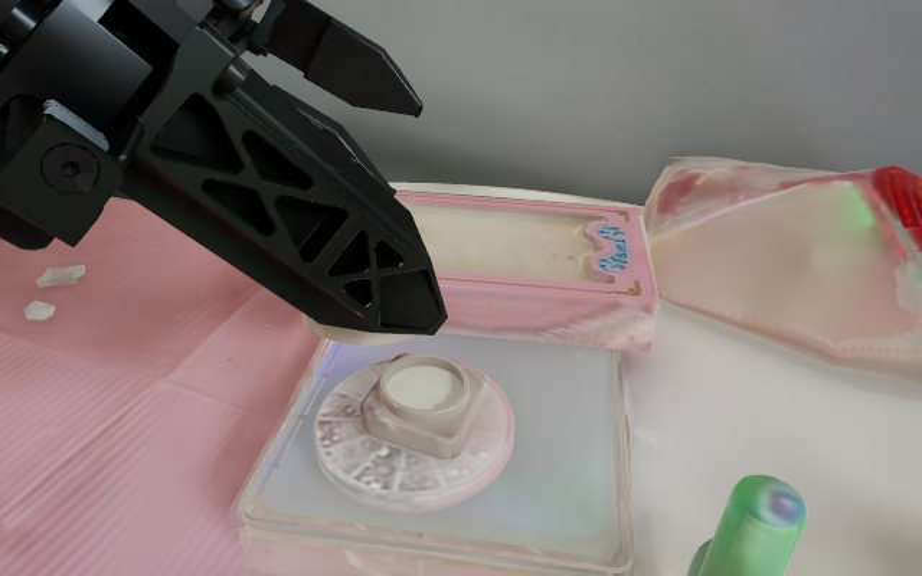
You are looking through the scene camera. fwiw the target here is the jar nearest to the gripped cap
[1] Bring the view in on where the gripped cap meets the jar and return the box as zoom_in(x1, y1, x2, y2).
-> zoom_in(200, 220, 540, 560)
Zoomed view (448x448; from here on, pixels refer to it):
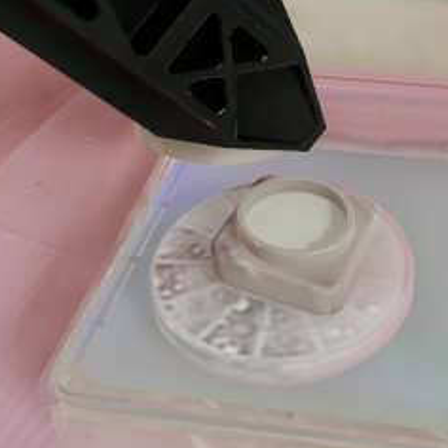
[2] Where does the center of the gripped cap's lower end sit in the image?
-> (217, 127)
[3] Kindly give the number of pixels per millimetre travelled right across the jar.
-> 4.7
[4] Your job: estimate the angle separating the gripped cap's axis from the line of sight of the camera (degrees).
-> 65
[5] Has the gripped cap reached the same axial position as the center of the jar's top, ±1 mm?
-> no
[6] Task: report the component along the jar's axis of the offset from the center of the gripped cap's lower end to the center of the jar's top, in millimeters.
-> 30.5
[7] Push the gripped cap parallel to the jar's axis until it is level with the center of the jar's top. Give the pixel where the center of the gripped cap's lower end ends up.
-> (226, 246)
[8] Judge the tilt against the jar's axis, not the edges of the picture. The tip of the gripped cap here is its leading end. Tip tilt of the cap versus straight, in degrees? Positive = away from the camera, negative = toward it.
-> -11°
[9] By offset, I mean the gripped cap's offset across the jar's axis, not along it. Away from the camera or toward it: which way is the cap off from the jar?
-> toward
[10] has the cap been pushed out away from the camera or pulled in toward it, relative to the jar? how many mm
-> pulled in toward the camera, 9.3 mm
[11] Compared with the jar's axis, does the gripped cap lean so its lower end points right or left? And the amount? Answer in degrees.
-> 4° left
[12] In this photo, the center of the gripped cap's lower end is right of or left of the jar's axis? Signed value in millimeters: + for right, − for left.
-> -15.0
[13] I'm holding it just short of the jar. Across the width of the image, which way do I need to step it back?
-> To the right.
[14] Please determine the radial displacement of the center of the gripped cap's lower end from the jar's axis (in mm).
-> 17.6
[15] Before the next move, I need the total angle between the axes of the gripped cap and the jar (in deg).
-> 12
